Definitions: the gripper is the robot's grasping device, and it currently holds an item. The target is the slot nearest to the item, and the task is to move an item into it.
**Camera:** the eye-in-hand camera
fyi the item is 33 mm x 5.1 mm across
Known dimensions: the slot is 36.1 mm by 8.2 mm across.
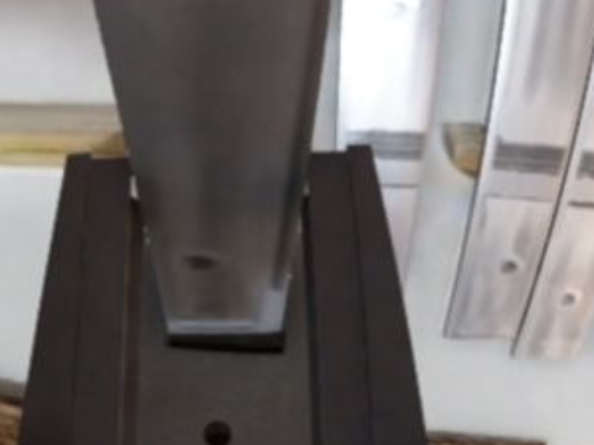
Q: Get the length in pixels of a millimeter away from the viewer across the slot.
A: 3.2
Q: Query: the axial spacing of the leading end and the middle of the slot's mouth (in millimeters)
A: 3.6
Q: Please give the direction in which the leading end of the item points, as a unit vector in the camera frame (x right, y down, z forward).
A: [0.09, 0.42, 0.90]
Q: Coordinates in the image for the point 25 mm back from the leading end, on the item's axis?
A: (223, 291)
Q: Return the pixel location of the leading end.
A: (224, 324)
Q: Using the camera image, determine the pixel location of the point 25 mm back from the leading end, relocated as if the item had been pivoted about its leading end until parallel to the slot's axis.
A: (223, 291)
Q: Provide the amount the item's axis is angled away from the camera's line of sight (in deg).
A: 20
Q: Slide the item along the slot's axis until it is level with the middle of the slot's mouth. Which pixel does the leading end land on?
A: (224, 328)
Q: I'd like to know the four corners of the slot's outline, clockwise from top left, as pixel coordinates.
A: (165, 322), (286, 330), (285, 356), (163, 348)
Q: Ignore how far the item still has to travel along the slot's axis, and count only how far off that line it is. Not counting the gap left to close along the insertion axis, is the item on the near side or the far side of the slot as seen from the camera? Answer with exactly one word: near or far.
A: far
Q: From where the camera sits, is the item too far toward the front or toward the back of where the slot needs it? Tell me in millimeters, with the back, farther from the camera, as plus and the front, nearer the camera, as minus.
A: +3.5 mm
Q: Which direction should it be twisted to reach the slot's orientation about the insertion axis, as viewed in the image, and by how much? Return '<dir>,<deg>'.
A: clockwise,5
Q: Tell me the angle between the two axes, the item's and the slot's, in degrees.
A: 0
